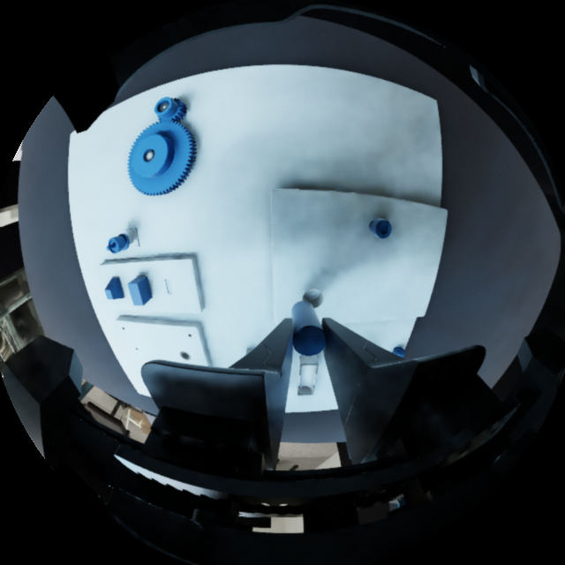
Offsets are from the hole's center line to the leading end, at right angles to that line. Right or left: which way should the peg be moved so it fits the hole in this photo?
right
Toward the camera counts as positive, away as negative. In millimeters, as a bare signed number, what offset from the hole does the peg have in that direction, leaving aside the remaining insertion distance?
2.9
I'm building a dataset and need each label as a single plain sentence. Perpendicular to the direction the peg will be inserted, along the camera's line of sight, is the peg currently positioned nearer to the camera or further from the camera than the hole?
It is positioned nearer to the camera.
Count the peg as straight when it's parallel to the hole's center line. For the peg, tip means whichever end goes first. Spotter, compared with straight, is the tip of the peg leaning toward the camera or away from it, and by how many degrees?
Away from the camera, 15°
